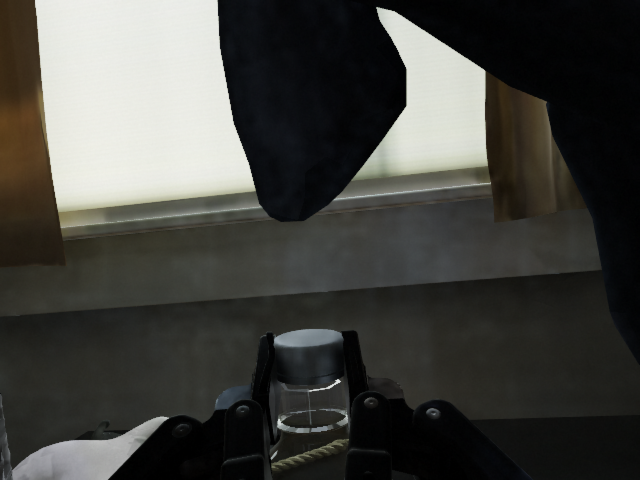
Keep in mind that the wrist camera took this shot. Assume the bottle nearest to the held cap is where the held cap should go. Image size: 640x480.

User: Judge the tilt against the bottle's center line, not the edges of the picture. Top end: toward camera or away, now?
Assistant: toward
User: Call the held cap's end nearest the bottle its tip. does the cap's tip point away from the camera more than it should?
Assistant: yes
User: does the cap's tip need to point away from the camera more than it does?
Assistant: no
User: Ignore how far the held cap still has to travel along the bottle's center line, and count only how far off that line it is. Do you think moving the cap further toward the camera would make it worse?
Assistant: No
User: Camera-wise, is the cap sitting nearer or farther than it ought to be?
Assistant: farther
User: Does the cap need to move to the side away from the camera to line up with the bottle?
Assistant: No
